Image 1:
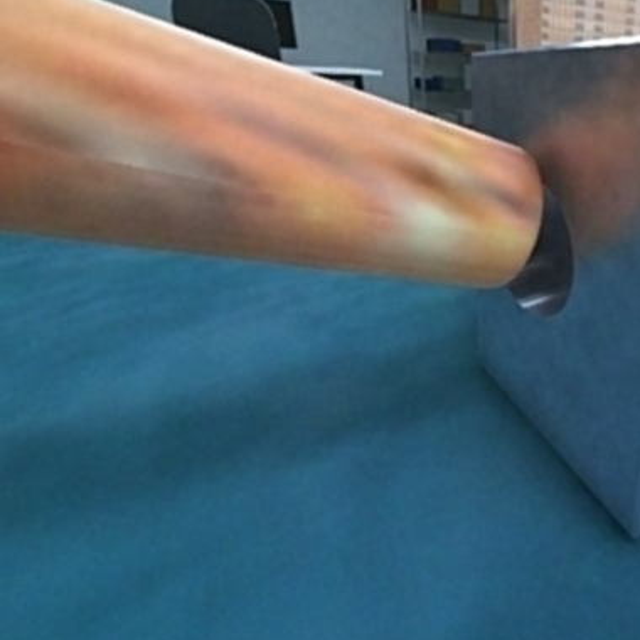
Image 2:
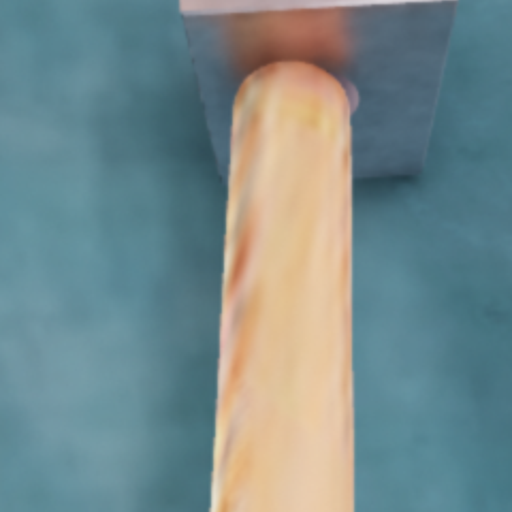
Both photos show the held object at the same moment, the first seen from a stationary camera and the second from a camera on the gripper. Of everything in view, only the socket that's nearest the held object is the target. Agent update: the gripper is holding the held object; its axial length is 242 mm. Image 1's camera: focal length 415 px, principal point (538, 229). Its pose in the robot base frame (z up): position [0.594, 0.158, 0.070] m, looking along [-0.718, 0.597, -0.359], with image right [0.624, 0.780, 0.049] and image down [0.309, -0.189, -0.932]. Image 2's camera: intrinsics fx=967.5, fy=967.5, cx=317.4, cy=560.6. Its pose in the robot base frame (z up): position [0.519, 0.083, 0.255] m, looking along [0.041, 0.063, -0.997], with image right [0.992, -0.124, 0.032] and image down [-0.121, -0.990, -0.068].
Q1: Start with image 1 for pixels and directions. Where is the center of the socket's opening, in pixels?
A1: (526, 246)

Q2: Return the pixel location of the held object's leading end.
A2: (502, 218)

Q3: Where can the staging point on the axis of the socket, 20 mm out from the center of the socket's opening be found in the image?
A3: (424, 269)

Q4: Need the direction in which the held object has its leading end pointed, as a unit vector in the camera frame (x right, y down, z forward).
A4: [0.79, 0.18, 0.58]

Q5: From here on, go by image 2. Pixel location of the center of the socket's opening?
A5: (298, 103)

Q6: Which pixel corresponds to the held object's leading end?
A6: (291, 108)

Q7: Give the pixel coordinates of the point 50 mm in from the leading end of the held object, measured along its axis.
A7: (288, 286)

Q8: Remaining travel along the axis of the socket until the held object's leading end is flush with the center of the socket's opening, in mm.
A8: 4.3 mm

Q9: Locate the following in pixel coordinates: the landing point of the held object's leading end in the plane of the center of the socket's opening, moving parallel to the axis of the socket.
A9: (290, 89)

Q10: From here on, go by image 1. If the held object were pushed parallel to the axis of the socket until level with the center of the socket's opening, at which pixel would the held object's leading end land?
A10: (522, 215)

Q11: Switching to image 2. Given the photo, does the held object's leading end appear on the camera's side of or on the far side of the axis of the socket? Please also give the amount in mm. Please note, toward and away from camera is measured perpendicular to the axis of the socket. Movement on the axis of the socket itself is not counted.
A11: Camera's side, 5.7 mm

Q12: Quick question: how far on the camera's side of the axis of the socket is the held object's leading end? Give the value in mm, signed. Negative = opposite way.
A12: 5.7

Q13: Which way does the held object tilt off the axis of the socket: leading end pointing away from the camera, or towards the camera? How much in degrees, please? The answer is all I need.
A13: Away, 20°

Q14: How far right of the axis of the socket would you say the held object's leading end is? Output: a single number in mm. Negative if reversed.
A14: -1.7

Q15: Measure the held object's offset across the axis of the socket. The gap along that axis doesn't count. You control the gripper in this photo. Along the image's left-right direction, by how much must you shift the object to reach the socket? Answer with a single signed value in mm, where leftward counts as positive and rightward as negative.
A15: -1.7 mm
